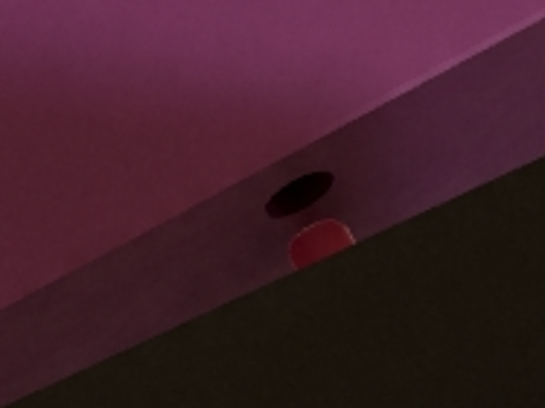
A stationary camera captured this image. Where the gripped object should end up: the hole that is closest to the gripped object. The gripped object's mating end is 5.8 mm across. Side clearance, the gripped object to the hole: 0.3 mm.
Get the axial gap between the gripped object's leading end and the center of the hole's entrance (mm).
1.6 mm

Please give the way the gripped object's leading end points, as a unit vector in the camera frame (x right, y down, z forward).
[-0.50, -0.81, 0.29]

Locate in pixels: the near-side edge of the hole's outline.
(291, 181)

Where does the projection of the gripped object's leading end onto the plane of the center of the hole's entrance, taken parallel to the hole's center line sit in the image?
(303, 219)

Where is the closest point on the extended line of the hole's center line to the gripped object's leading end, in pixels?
(308, 210)

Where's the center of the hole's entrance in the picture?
(299, 194)

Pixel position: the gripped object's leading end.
(312, 234)

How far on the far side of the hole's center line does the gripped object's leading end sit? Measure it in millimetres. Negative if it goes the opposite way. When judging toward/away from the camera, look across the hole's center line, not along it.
5.3

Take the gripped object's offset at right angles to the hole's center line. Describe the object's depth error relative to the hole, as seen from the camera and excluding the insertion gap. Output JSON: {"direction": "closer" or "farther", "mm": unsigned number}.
{"direction": "farther", "mm": 5.3}
